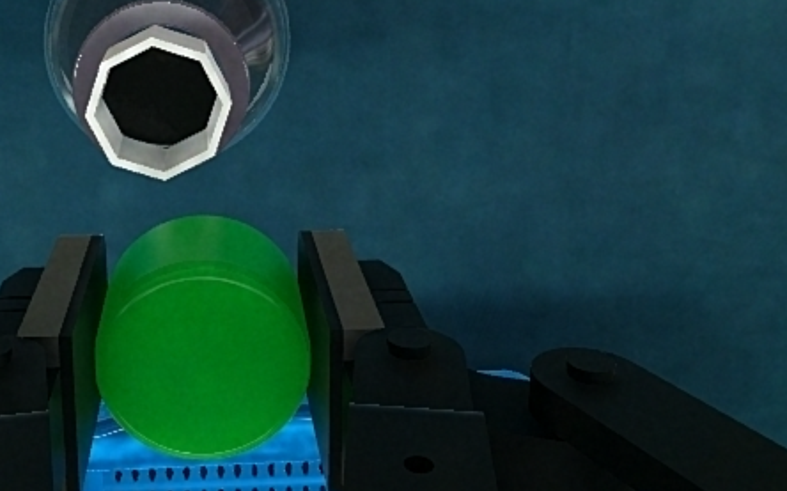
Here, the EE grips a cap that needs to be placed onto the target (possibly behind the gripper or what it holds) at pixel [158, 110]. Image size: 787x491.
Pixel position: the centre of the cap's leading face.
(203, 307)
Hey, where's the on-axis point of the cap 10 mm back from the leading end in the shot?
(203, 337)
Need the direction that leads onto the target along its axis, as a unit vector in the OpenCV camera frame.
[-0.03, -0.20, 0.98]
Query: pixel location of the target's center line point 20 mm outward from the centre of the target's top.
(154, 138)
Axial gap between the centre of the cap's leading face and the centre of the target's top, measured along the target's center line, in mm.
Can't tell exactly from nearly end-on: roughly 13 to 32 mm. A look from the side would help.
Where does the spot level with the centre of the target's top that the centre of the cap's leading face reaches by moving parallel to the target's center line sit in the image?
(201, 256)
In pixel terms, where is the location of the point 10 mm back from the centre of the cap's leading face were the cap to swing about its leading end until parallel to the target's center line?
(204, 334)
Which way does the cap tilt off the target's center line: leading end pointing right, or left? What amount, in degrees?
right, 1.1°
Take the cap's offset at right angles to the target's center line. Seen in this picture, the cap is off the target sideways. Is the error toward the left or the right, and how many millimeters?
Toward the right, 8.3 mm
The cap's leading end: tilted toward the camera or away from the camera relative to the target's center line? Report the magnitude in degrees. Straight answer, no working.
toward, 2.4°
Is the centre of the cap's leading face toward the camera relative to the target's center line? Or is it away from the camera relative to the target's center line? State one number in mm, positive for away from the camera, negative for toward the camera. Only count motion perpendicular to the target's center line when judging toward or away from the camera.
26.6
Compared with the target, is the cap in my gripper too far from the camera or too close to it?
It's too far from the camera.
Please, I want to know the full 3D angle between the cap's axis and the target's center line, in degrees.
2.7°
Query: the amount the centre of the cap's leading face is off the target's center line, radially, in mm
27.8 mm
